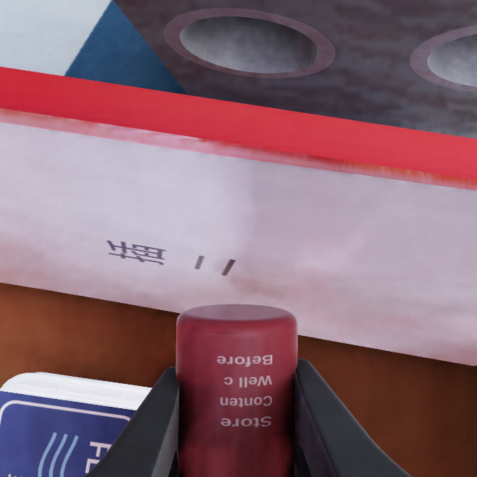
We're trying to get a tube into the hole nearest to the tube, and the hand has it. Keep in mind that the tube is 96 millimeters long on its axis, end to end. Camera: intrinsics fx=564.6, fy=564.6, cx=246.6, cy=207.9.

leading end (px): (237, 311)
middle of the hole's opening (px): (249, 47)
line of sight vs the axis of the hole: 67°
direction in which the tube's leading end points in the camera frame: [0.01, -1.00, 0.01]
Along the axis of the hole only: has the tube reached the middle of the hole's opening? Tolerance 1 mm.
no
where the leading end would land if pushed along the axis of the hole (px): (271, 50)
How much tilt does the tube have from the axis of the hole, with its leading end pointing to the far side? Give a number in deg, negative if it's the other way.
-6
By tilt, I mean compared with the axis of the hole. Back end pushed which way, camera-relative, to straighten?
Toward the camera.
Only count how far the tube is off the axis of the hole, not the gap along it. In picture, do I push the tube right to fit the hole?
No
